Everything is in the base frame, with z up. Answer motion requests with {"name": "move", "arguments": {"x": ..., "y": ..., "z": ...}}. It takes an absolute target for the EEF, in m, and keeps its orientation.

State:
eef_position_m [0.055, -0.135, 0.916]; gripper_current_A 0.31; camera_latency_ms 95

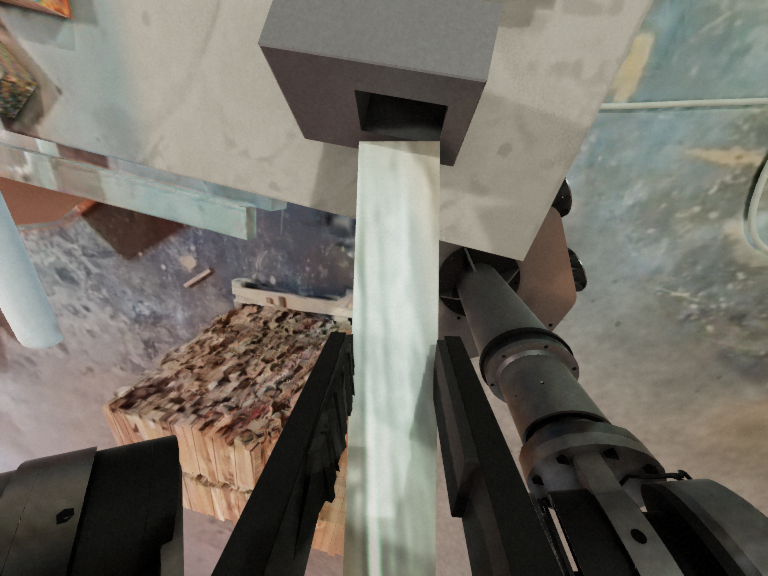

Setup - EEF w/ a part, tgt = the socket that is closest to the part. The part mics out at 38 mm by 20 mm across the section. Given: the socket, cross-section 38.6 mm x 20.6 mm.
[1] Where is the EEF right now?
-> [0.055, -0.135, 0.916]
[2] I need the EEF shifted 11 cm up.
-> {"name": "move", "arguments": {"x": 0.055, "y": -0.135, "z": 1.026}}
